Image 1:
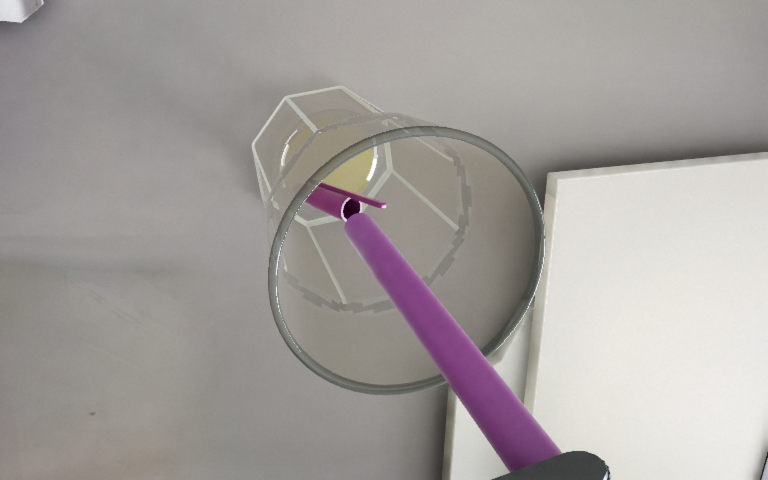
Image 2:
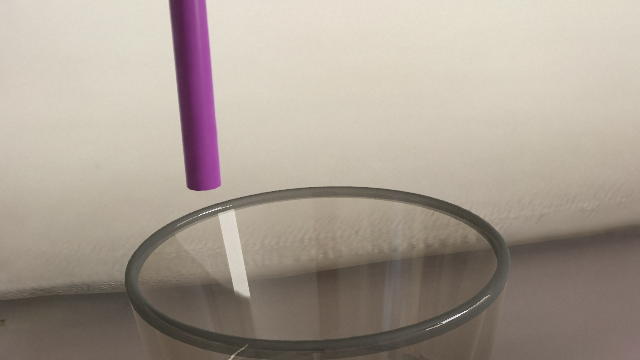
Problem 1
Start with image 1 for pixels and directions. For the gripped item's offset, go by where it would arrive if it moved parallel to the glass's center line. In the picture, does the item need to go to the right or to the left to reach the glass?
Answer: It needs to go to the right.
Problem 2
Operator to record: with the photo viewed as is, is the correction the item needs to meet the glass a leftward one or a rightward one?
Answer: Rightward
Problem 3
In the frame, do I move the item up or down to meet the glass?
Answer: down
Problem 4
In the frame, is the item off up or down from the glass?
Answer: up
